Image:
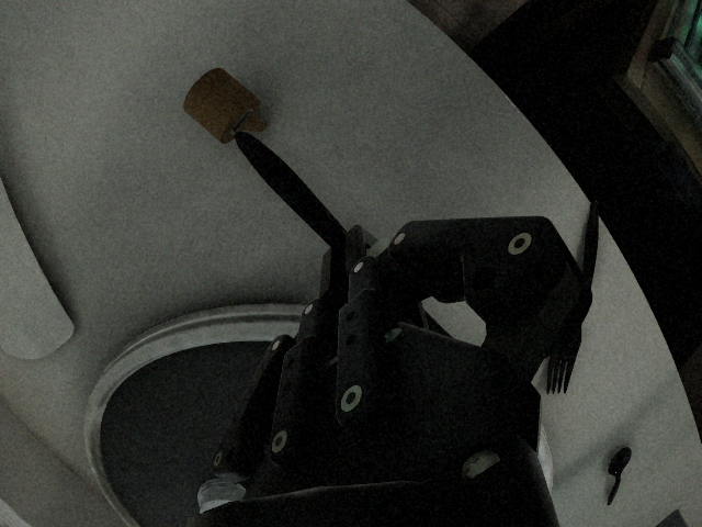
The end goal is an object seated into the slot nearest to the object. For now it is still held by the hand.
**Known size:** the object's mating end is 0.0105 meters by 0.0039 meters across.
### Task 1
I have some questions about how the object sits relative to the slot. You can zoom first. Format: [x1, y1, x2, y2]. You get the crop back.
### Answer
[160, 60, 290, 190]
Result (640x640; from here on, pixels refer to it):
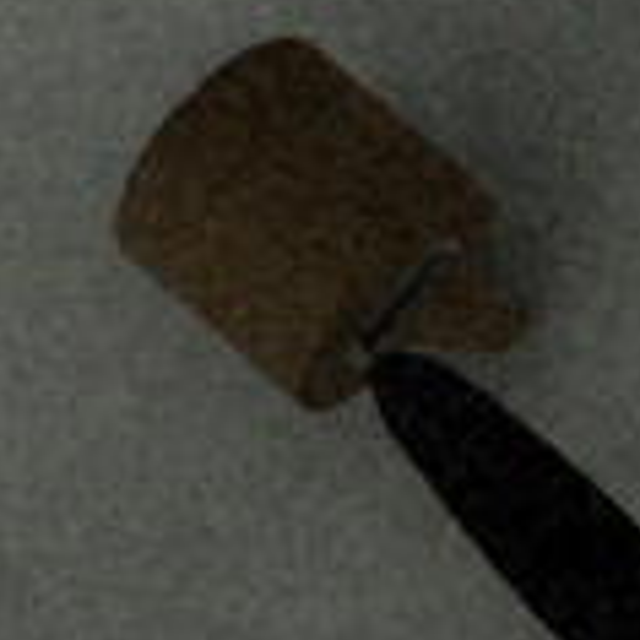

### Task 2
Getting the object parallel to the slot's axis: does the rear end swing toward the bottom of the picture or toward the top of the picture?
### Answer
Up

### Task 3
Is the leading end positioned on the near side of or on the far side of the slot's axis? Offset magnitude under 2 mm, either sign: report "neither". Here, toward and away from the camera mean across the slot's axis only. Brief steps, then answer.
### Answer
Leading end at (377, 360), slot at (400, 302)
Gap along the axis ≈ 3.5 mm
Pushed straight in, it lands at (351, 337)
Its miss has a component of 14.0 px to the near side
Scale that way ≈ 3.27 px/mm
Offset = 14.0 / 3.27 = 4.3 mm
=> Near side

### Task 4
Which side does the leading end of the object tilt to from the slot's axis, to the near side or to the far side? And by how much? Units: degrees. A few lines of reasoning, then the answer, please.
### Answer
If it were straight, the object would be seen about 72° from end-on
It's seen about 73° from end-on
Its rear end leans 73 - 72 = 1° to the far side, so its leading end points to the near side
=> Near side, 1 degree

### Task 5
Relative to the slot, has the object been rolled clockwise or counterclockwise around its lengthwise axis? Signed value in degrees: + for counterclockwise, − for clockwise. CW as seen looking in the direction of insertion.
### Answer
18

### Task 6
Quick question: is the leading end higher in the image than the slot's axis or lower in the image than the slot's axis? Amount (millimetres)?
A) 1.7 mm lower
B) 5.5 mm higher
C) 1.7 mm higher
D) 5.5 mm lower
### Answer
D

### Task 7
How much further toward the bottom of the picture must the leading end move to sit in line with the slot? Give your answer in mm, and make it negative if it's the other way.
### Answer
-5.5
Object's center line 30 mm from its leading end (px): (598, 582)
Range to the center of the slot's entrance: 17.5 cm
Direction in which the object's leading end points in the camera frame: [-0.69, -0.70, -0.19]
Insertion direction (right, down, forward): [-0.74, -0.65, -0.17]
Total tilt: 4 degrees
